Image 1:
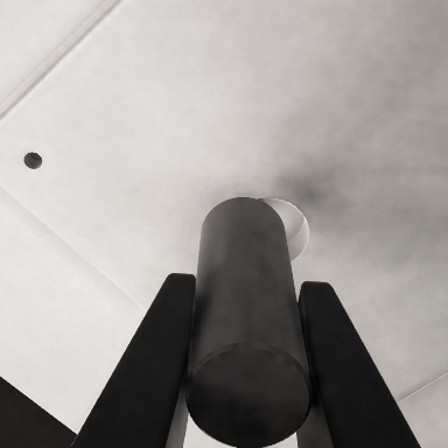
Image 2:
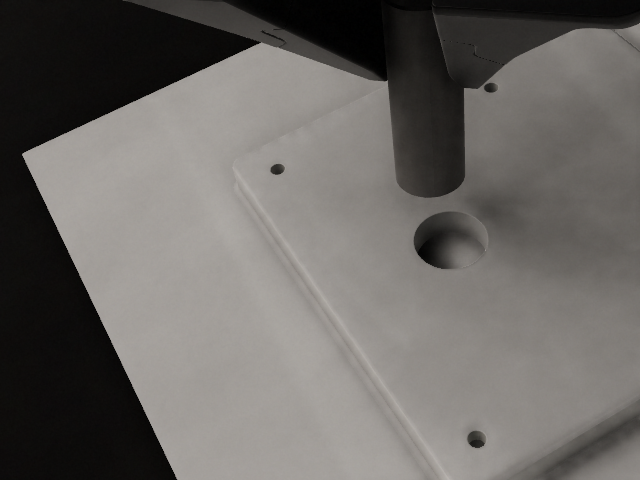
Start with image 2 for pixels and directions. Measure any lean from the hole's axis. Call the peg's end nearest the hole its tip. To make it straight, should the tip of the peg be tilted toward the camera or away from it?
The tip should be tilted 7° away from the camera.

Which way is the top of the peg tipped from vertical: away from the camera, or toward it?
away

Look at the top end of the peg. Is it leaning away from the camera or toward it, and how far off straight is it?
Away from the camera, 7 degrees

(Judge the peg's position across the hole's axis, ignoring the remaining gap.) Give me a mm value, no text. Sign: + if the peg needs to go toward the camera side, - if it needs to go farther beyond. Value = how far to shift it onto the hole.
8.7

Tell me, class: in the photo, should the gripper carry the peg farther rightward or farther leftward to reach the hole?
It should carry it farther rightward.

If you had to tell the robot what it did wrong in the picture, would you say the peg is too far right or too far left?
I'd say it's too far left.

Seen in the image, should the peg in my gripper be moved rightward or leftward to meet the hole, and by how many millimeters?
Rightward, 3.8 mm
